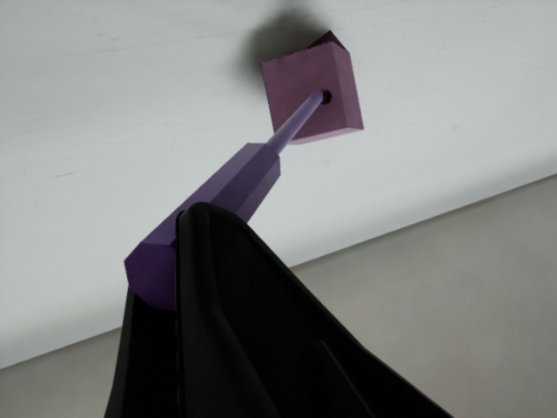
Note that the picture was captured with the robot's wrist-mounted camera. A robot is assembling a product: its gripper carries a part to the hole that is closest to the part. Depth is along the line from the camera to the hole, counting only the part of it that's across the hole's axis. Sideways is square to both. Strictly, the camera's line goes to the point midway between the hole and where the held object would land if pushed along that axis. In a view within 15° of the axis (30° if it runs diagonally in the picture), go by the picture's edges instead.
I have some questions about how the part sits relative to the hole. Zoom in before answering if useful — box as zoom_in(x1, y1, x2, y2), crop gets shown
zoom_in(260, 30, 360, 130)
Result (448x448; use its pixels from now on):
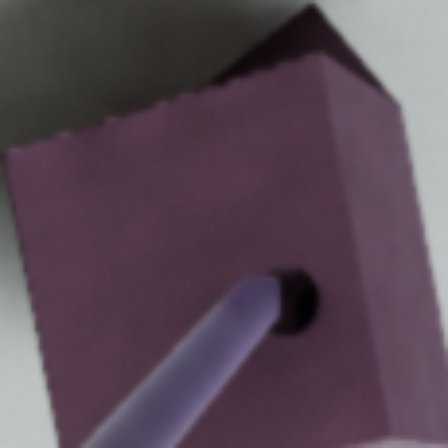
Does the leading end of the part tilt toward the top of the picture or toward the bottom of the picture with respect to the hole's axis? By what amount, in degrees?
12° up
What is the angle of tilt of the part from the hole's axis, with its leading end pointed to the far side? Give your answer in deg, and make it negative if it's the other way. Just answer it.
14
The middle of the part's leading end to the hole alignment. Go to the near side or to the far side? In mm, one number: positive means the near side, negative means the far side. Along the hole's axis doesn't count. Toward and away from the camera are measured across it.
1.2
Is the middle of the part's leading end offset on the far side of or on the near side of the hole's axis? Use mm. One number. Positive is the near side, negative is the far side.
-1.2
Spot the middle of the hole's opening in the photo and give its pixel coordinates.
(285, 301)
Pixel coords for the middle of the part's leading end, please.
(272, 283)
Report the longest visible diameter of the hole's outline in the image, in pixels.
70
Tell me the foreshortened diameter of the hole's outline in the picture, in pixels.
64
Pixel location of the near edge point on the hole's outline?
(317, 311)
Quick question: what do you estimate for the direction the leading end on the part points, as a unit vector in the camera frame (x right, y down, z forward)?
[0.24, -0.40, 0.89]
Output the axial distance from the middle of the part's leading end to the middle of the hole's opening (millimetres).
3.3
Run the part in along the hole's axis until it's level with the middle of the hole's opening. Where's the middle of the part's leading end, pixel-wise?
(280, 286)
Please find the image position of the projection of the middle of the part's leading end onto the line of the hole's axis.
(277, 298)
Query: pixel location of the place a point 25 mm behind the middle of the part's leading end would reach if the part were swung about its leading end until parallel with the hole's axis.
(200, 260)
